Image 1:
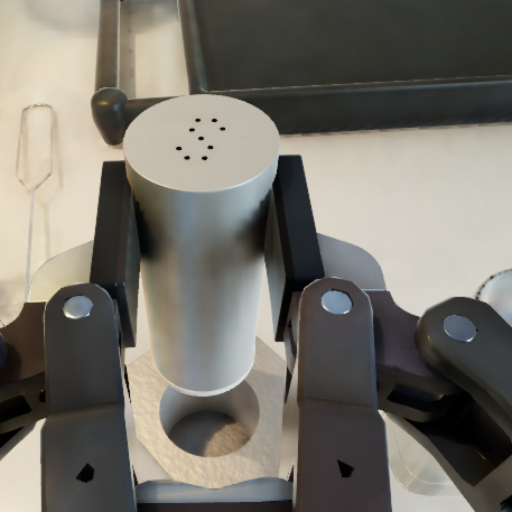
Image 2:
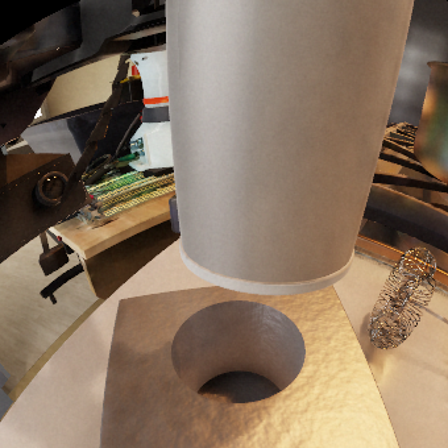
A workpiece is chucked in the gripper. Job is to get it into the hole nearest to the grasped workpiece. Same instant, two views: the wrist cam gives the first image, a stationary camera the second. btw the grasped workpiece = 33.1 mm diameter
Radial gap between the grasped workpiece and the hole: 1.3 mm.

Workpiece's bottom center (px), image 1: [202, 350]
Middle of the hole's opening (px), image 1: [209, 409]
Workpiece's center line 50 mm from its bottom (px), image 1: [202, 240]
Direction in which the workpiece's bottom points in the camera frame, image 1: [0.03, 0.60, 0.80]
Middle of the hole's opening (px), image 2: [238, 344]
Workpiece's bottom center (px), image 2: [267, 244]
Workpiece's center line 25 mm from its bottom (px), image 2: [277, 117]
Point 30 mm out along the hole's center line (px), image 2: [237, 245]
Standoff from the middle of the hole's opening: 30.8 mm
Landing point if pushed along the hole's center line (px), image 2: [259, 346]
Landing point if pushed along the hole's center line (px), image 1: [202, 396]
